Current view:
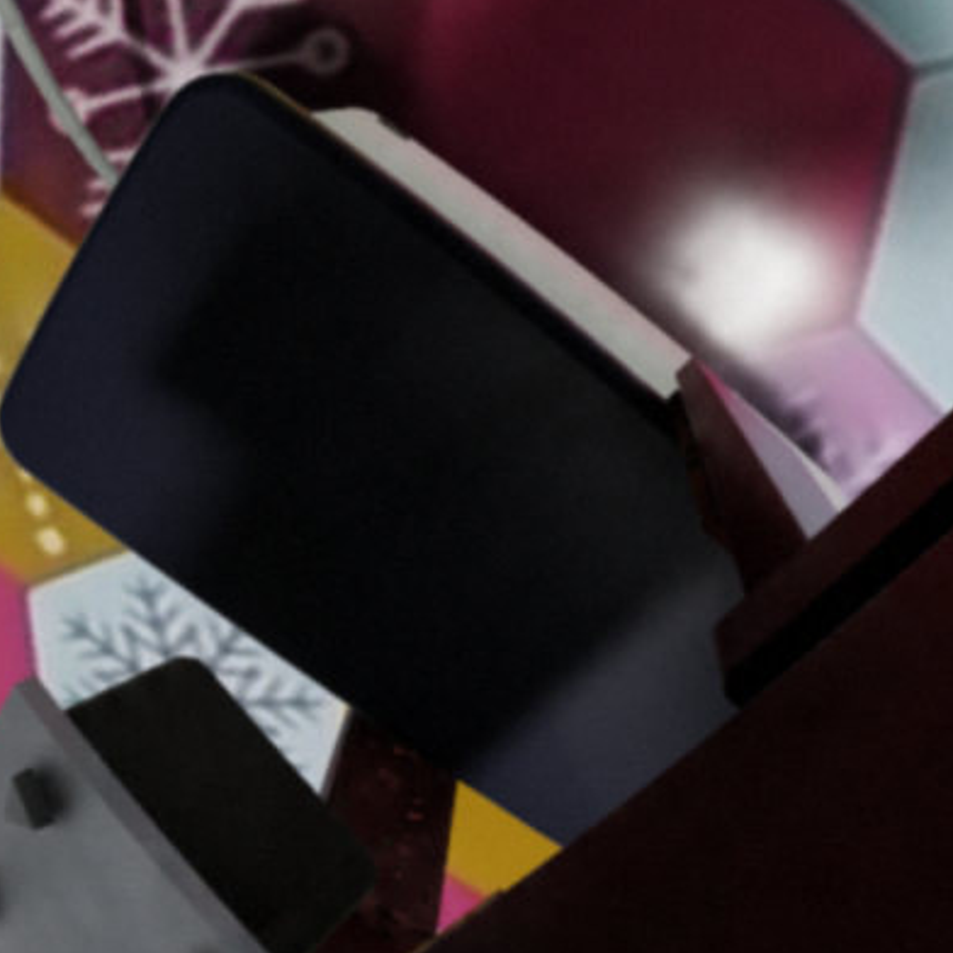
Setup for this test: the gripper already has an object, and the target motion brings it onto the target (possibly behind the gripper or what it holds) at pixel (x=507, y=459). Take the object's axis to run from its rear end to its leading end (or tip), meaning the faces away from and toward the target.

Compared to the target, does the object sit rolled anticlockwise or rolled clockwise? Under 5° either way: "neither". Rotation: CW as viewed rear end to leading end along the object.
neither
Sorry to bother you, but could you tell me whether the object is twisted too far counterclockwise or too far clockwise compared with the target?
Clockwise
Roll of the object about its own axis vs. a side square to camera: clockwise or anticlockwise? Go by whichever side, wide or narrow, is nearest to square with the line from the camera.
clockwise
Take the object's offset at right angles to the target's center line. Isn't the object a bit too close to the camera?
Yes
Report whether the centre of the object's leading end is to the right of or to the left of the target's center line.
left
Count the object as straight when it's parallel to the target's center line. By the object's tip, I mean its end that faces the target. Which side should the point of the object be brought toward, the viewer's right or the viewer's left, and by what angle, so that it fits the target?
The viewer's right, 2°
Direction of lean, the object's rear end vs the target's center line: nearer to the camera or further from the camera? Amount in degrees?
1° nearer
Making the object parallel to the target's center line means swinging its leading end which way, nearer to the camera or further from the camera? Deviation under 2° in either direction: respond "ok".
ok
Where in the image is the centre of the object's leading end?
(476, 537)
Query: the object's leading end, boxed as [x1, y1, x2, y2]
[1, 47, 945, 883]
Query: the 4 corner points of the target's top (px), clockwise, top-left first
(306, 112), (869, 558), (663, 743), (145, 375)
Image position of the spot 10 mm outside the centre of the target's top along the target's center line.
(501, 479)
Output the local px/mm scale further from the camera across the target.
4.8
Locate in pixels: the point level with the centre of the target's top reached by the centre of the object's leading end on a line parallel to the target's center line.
(505, 443)
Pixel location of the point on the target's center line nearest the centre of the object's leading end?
(478, 555)
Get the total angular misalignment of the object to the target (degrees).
2
